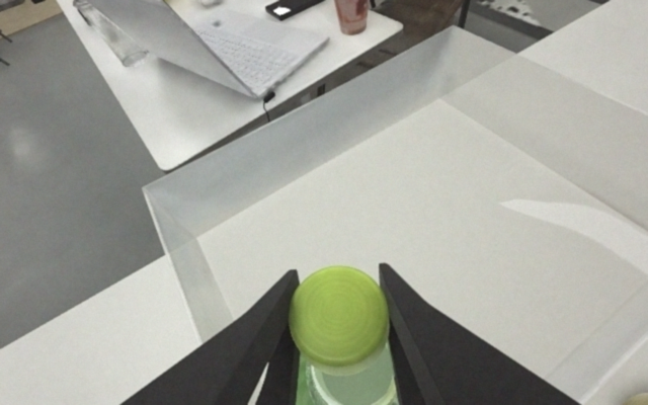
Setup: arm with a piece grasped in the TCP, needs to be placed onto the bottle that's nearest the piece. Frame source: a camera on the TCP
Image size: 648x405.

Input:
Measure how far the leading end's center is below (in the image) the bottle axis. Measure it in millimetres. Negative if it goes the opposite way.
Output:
-9.7
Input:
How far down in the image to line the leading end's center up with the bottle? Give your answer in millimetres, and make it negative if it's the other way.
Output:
9.7
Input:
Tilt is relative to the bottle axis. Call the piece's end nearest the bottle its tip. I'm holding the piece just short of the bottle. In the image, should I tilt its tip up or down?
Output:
Up
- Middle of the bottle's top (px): (353, 357)
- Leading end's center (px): (340, 322)
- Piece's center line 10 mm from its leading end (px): (337, 311)
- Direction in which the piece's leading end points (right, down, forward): [0.13, 0.63, 0.76]
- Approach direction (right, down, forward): [0.13, 0.56, 0.82]
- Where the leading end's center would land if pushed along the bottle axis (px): (341, 325)
